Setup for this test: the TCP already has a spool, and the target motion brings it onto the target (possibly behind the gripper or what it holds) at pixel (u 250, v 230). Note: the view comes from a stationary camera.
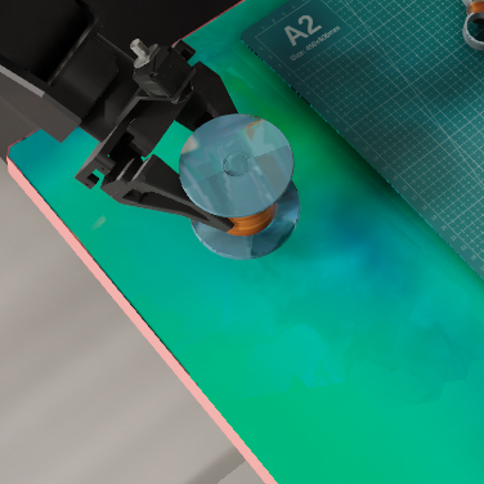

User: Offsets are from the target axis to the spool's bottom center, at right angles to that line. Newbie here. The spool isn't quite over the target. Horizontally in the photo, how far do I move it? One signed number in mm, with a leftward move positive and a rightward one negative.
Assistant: -4 mm
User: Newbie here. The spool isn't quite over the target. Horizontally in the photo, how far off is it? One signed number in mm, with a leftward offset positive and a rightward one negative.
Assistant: +4 mm
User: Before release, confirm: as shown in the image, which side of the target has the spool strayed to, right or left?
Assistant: Left
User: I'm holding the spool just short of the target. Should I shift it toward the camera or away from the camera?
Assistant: I should shift it away from the camera.
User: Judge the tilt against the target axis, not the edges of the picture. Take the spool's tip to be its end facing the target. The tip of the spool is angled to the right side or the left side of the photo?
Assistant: It is angled to the right side.
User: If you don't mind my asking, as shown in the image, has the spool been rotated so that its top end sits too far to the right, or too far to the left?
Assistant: Its top end sits 6° too far to the left.
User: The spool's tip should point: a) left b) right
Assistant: a
